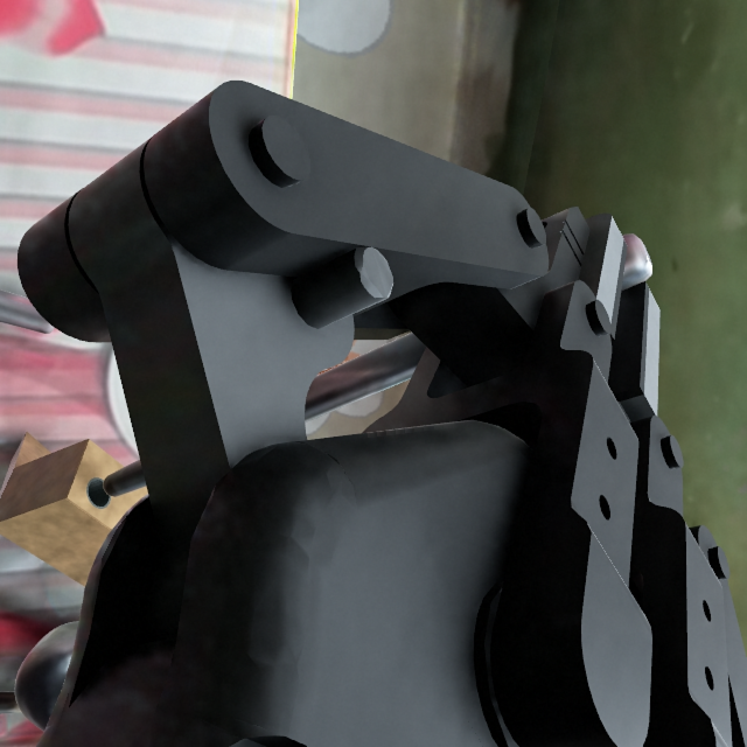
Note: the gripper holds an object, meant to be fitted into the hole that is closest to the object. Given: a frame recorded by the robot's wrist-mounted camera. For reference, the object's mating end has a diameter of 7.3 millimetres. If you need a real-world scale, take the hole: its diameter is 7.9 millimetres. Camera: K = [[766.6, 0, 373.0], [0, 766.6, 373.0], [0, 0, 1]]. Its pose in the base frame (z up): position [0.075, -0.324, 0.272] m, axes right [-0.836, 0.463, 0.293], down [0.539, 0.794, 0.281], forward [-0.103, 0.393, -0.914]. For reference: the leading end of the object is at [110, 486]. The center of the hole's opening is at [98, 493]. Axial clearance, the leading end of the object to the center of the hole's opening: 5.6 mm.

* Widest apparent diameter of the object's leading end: 23 px
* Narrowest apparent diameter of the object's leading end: 19 px
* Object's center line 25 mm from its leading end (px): [170, 460]
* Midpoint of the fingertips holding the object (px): [579, 294]
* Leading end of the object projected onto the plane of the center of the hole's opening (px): [96, 492]
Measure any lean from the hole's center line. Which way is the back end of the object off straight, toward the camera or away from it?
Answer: Toward the camera, by 6.3°.
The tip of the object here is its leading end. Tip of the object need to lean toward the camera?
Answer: Yes
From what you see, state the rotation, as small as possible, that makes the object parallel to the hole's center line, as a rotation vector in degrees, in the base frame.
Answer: [-3, -4, -5]
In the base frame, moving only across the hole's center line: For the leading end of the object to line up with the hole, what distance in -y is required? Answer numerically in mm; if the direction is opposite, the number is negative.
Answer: -1
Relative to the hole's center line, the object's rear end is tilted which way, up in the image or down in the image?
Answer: Up
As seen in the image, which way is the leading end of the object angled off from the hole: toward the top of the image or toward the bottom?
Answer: bottom
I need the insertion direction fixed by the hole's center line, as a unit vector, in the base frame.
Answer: [0.86, 0.00, -0.51]
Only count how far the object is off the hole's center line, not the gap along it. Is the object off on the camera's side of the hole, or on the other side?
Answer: the camera's side
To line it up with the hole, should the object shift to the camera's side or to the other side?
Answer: the other side
